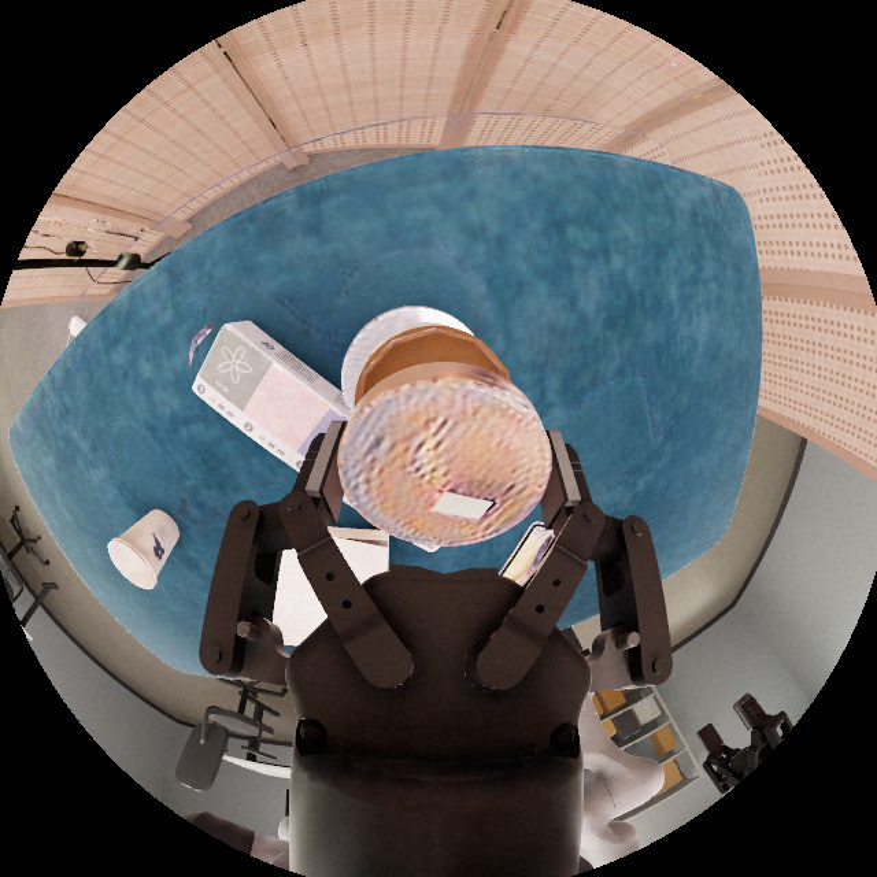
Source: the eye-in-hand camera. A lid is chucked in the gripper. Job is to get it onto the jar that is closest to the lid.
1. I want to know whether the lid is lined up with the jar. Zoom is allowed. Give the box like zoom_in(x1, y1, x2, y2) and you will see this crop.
zoom_in(320, 200, 680, 560)
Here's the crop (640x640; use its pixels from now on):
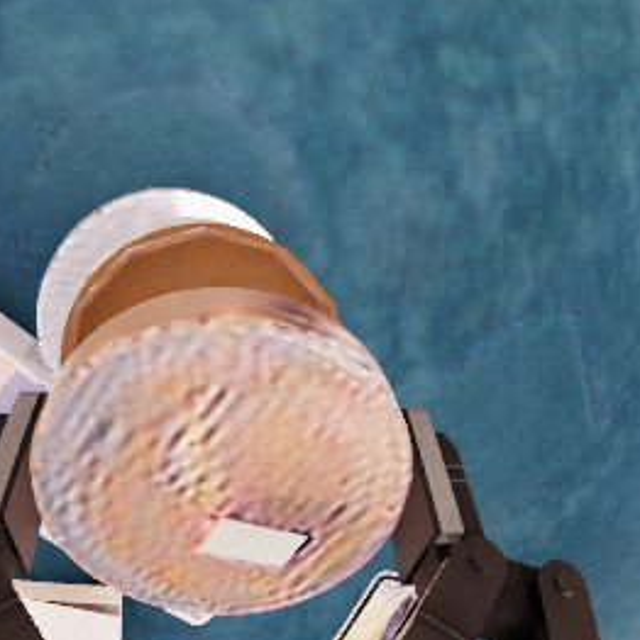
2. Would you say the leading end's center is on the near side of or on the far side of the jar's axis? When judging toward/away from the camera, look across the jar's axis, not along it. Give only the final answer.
far side
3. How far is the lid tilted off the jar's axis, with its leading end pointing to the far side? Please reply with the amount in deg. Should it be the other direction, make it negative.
-8
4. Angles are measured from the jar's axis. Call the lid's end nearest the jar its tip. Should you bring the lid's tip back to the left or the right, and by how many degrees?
The left, 11°
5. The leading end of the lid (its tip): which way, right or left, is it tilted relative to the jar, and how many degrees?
Right, 11°
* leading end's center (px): (220, 457)
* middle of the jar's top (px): (208, 378)
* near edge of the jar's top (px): (156, 238)
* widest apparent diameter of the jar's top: 289 px
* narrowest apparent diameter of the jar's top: 269 px
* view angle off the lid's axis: 37°
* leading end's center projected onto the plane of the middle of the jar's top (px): (209, 423)
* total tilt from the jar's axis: 14°
